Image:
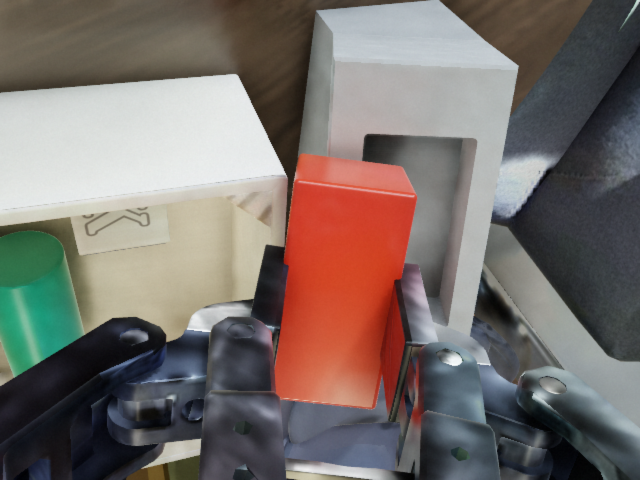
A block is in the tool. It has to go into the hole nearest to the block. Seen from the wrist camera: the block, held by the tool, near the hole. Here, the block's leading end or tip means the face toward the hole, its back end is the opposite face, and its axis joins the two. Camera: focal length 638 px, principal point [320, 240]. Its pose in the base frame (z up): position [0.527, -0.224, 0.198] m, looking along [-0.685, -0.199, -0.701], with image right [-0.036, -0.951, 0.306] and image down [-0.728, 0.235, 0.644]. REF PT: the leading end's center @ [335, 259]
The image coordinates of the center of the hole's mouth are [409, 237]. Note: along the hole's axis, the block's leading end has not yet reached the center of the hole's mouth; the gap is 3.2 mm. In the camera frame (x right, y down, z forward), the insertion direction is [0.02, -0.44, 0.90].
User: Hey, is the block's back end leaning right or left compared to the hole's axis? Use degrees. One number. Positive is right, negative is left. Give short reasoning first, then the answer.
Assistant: Leading end at [335, 259]
20 mm back along its center line: [338, 287]
If it were straight, that would be at [336, 294]
The difference has a component of 2.8 px right
At about 3.81 px/mm, that's 2.8 / 3.81 = 0.7 mm
Its back end leans asin(0.7 / 20) = 2° that way, so its leading end points left
Final answer: +2
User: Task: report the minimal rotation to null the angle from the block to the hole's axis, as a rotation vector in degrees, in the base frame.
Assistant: [-1, -6, 2]
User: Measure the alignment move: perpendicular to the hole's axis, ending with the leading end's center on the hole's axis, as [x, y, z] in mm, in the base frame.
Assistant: [4.6, -20.8, 5.3]
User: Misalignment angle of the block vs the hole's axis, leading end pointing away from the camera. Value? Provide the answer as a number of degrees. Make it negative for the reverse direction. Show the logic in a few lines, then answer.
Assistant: Leading end at [335, 259]
20 mm back along its center line: [338, 287]
If it were straight, that would be at [336, 294]
The difference has a component of 6.9 px toward the camera
At about 3.3 px/mm, that's 6.9 / 3.3 = 2.1 mm
Its back end leans asin(2.1 / 20) = 6° that way, so its leading end points away from the camera
Final answer: +6
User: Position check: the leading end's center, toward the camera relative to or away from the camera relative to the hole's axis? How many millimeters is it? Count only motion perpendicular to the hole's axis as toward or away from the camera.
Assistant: Away, 2.3 mm
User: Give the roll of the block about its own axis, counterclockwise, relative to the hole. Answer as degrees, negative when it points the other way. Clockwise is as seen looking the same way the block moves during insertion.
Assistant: -5
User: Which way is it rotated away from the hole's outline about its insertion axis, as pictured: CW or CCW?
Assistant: CW
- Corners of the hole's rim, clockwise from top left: [364, 132], [478, 138], [447, 328], [349, 323]
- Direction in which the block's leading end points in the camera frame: [0.00, -0.34, 0.94]
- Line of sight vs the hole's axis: 27°
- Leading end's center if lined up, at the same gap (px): [410, 242]
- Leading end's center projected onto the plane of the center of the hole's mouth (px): [335, 254]
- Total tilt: 6°
